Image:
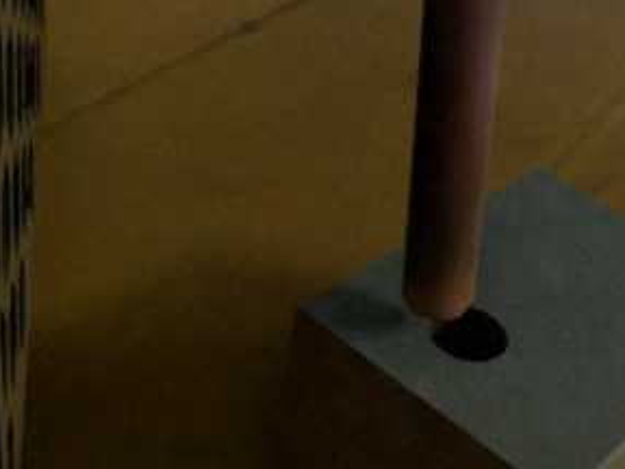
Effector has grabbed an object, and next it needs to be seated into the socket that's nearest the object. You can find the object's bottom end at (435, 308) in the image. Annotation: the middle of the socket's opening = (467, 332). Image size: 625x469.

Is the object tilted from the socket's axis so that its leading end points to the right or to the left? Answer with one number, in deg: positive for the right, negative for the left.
8
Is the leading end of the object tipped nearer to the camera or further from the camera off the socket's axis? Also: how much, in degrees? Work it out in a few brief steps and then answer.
If it were straight, the object would be seen about 50° from end-on
It's seen about 61° from end-on
Its rear end leans 61 - 50 = 11° further from the camera, so its leading end points nearer to the camera
So: 11° nearer
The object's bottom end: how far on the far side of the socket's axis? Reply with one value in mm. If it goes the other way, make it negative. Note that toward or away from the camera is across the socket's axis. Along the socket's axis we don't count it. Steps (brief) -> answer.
Leading end at (435, 308), socket at (467, 332)
Gap along the axis ≈ 3.8 mm
Pushed straight in, it lands at (430, 330)
Its miss has a component of 6.9 px nearer to the camera
Scale that way ≈ 5.08 px/mm
Offset = 6.9 / 5.08 = 1.4 mm
So: -1.4
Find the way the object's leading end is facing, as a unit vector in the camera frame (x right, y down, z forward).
[-0.09, 0.89, 0.44]
